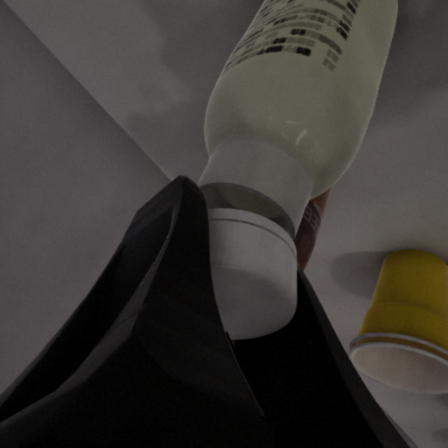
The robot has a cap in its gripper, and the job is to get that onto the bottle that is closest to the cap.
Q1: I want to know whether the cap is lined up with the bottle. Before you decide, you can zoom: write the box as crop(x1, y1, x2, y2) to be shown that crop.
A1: crop(100, 90, 340, 330)
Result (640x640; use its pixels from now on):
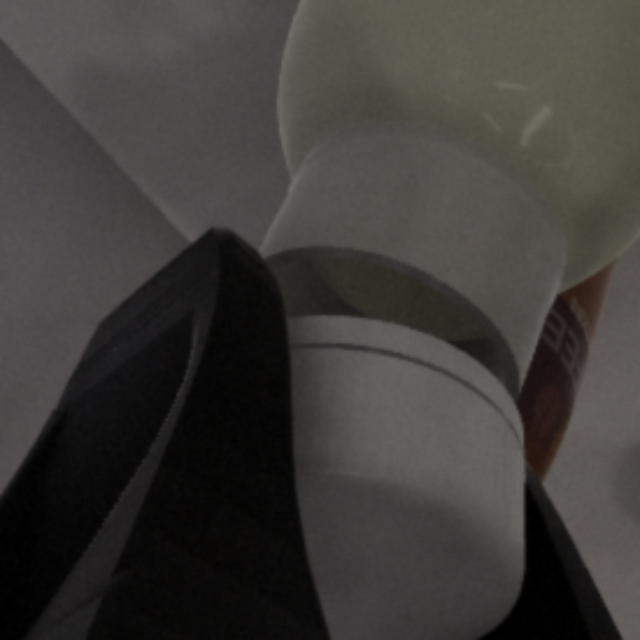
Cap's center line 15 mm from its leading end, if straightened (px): x=290, y=558
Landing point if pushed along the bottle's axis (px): x=373, y=365

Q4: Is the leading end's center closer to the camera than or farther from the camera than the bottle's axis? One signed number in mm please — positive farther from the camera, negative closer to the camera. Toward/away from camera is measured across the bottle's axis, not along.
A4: +2.3

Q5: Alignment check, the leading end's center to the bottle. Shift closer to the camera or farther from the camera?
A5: Closer
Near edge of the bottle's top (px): x=412, y=264

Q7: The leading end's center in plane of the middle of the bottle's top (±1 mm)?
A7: No
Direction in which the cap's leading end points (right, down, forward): [0.08, -0.75, 0.66]
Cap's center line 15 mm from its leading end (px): x=329, y=560
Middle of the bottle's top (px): x=374, y=352

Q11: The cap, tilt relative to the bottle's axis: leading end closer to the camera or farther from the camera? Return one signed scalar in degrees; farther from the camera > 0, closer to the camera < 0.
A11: +8.6
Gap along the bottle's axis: 10.6 mm
